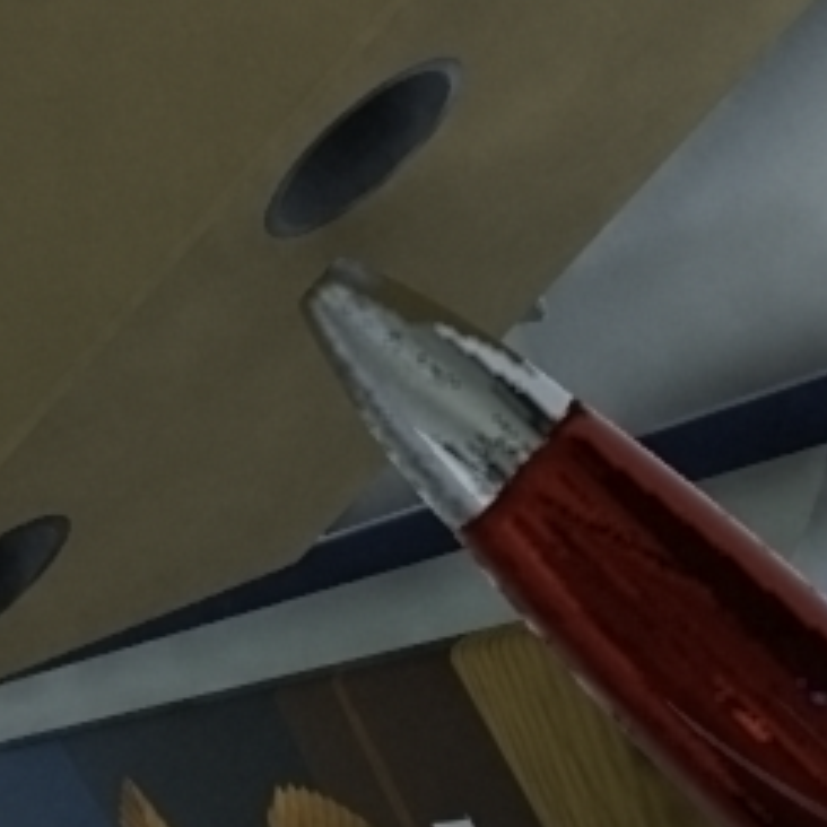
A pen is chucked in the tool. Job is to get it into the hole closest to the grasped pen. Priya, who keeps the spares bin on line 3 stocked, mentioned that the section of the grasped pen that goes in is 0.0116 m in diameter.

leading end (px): (318, 279)
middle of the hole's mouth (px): (366, 148)
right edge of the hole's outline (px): (448, 76)
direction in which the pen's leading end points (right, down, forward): [-0.73, -0.68, 0.05]
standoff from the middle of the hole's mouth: 3.7 mm
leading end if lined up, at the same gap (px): (407, 195)
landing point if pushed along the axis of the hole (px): (277, 231)
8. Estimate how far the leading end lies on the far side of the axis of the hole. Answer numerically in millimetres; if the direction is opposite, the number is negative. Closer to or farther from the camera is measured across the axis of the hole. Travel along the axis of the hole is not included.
0.7
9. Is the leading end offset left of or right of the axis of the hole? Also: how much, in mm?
left, 6.8 mm
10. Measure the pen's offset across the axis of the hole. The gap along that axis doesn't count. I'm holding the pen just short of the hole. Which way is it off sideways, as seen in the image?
Left.
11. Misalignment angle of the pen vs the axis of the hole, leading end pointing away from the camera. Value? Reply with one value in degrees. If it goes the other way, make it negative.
-16
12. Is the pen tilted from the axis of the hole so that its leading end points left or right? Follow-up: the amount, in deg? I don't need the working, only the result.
left, 6°
